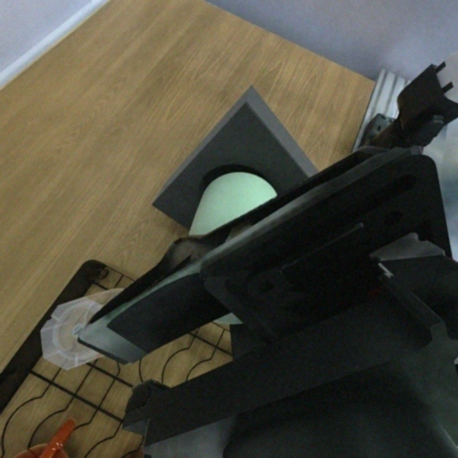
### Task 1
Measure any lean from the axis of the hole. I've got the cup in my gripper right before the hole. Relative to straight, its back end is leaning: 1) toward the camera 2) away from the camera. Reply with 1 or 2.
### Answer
1
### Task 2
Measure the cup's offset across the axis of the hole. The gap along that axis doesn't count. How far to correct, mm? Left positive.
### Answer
6.5 mm
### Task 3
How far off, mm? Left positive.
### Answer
-6.5 mm
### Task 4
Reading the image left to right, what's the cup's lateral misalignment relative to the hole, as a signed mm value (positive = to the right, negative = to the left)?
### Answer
+6.5 mm
